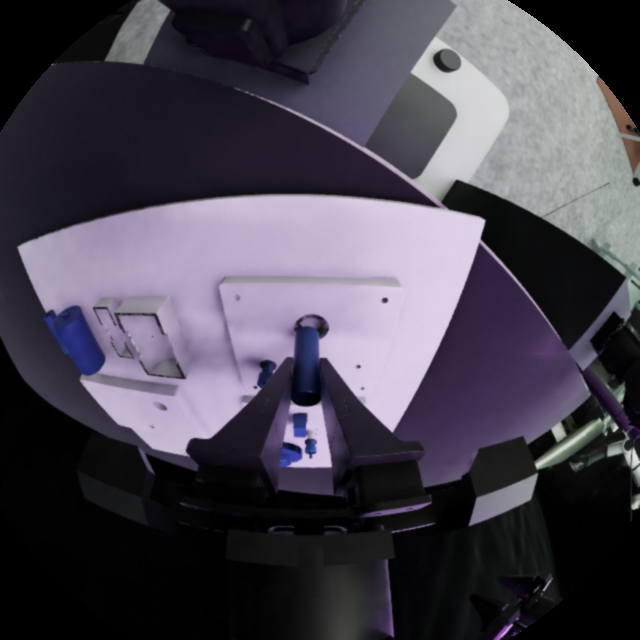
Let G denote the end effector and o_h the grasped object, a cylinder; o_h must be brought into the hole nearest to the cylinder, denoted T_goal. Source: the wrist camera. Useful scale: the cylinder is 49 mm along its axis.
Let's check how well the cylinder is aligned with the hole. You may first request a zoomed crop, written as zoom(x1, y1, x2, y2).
zoom(250, 280, 360, 390)
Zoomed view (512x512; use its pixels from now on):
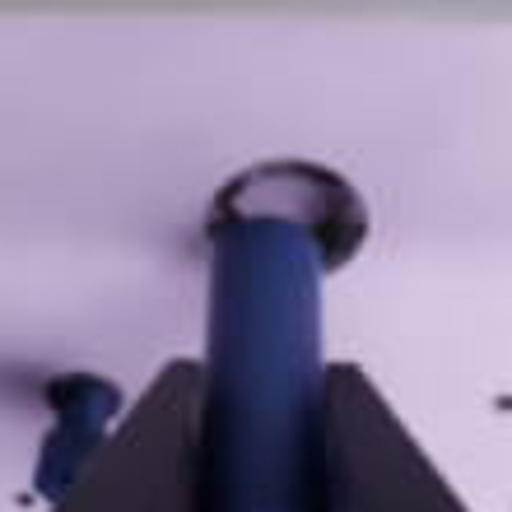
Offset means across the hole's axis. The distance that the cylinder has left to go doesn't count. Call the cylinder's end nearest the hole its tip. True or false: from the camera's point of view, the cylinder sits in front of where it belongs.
False
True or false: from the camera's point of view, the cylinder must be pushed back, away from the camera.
False
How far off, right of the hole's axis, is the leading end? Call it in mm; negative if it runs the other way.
-3.0
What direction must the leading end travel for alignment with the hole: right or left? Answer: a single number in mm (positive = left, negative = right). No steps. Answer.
-3.0
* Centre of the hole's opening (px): (286, 223)
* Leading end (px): (265, 254)
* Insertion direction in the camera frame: [-0.03, -0.63, 0.78]
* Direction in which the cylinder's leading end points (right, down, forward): [-0.03, -0.64, 0.77]
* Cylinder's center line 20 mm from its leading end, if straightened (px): (263, 361)
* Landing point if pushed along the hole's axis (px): (265, 241)
